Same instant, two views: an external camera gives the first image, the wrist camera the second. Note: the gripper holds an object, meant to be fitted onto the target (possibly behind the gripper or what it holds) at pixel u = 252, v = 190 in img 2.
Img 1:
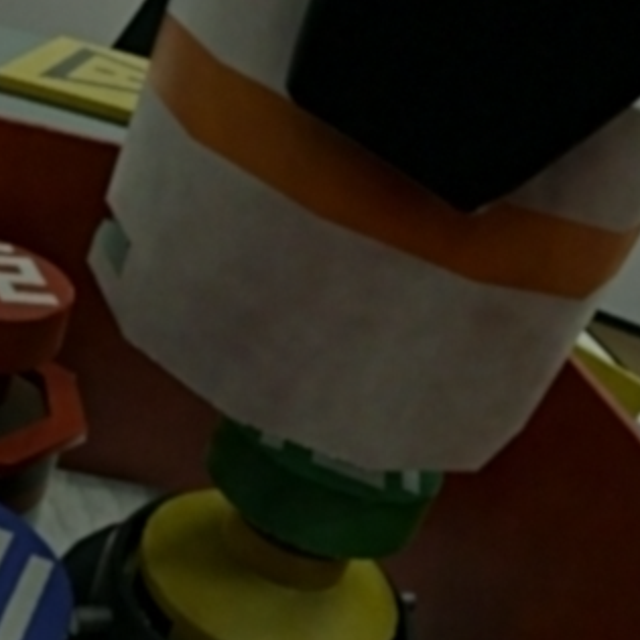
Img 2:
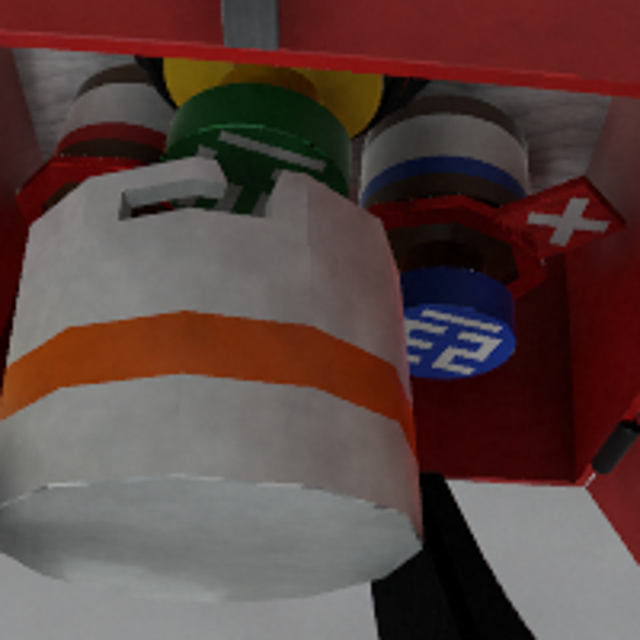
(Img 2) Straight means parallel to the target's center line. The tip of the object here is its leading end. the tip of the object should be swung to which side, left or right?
right
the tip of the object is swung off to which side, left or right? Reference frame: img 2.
left
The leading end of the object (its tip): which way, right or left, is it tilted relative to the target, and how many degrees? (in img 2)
Left, 8°
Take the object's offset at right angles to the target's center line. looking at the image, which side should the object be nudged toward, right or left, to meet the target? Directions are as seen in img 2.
right
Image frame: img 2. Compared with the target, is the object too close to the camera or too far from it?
Too far
